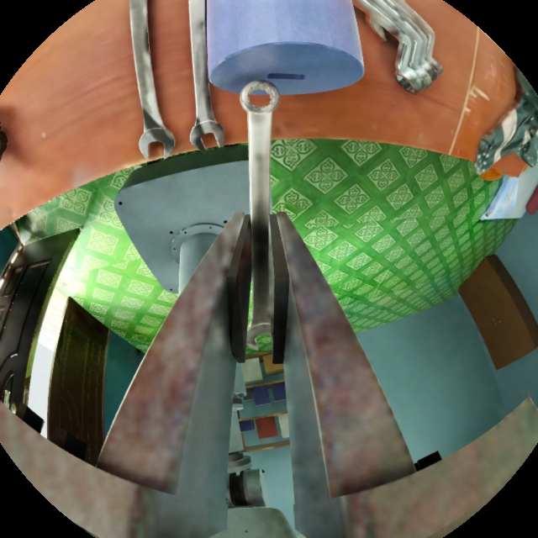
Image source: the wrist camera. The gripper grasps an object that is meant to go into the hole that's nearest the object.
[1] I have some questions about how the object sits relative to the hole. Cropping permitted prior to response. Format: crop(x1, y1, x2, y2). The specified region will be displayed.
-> crop(170, 50, 350, 230)
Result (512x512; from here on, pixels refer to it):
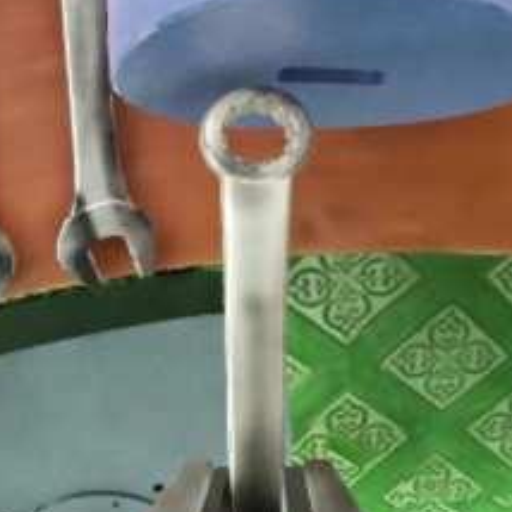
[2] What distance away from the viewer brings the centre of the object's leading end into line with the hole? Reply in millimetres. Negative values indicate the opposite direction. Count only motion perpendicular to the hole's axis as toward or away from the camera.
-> 4
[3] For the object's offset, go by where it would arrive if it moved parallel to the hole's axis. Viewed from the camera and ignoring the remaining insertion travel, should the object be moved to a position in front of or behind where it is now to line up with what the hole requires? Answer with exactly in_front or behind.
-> behind
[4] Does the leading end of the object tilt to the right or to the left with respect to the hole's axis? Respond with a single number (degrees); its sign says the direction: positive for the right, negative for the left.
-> 3.6
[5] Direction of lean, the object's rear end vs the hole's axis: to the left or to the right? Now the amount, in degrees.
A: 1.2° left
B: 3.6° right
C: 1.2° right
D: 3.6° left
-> D
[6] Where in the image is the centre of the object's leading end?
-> [256, 88]
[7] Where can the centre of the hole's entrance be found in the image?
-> [332, 76]
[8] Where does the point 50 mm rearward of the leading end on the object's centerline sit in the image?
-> [258, 431]
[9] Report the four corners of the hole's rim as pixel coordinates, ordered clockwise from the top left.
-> [281, 66], [393, 72], [379, 86], [273, 82]
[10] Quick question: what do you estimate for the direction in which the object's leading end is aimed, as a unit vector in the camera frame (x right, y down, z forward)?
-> [0.00, -0.88, -0.47]
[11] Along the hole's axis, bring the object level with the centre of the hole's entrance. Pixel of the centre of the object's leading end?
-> [255, 70]
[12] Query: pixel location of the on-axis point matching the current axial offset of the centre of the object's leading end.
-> [334, 93]
